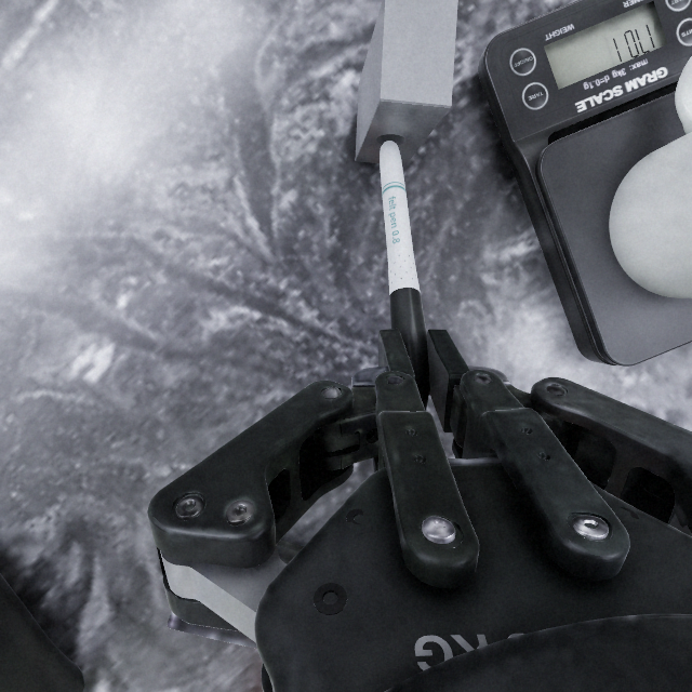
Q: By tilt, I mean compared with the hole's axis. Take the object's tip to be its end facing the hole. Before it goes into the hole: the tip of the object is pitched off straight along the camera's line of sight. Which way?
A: Away from the lens

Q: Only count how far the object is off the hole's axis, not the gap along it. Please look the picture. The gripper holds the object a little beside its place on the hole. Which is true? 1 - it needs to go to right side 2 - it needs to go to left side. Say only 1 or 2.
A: 1

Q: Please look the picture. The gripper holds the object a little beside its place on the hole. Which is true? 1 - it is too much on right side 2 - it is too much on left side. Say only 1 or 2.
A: 2

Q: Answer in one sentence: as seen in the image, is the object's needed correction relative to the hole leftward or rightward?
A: Its needed correction is rightward.

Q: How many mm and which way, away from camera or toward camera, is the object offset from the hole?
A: 3 mm toward the camera.

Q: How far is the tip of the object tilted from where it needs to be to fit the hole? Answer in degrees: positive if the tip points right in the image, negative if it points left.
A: -7°

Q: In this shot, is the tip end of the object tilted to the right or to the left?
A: It's tilted to the left.

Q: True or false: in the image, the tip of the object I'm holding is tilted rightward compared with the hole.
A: False
